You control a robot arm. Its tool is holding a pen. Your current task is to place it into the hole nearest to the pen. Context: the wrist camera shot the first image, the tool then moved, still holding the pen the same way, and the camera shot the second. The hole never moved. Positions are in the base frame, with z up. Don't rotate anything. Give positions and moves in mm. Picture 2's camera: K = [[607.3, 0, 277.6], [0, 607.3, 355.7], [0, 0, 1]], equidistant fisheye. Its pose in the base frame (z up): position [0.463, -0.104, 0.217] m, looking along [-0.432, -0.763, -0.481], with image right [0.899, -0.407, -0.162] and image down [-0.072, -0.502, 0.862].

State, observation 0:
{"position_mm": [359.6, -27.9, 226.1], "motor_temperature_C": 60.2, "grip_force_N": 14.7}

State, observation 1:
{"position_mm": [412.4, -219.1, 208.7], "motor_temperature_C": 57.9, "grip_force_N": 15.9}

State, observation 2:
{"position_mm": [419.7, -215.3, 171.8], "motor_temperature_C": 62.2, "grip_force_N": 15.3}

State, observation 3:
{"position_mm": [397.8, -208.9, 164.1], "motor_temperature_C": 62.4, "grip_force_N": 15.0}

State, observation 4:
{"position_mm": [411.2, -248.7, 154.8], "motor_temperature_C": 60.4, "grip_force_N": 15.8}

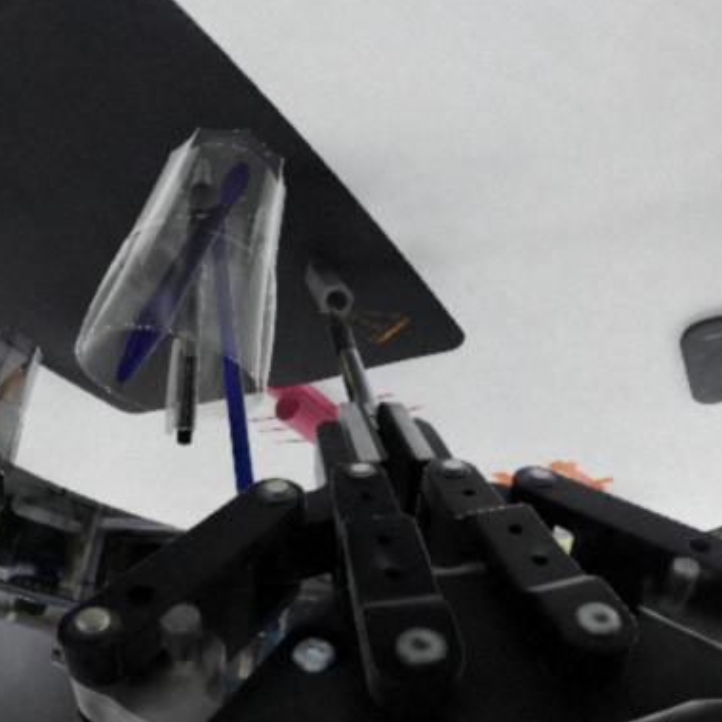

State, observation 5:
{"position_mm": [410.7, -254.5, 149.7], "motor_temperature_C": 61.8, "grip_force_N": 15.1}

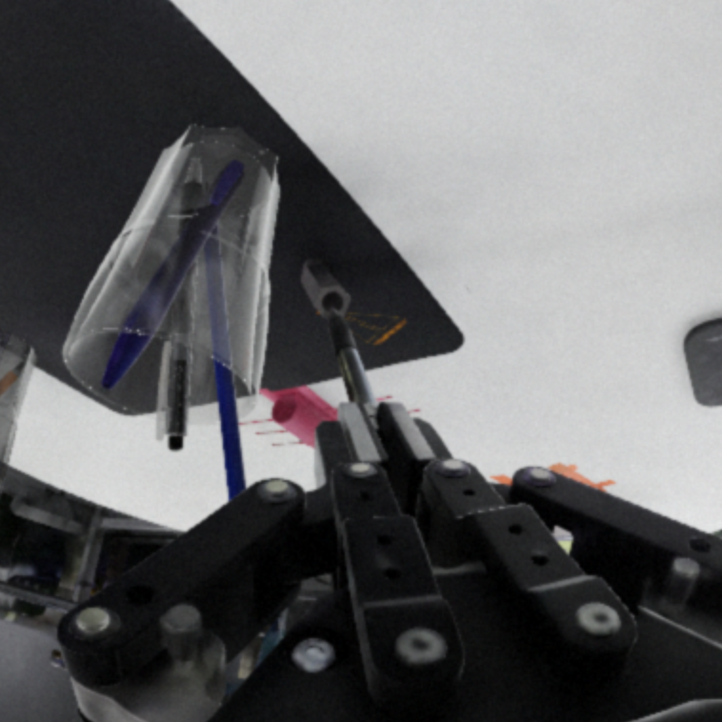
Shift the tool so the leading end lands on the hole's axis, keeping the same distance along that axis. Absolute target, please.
[412.1, -253.5, 148.1]
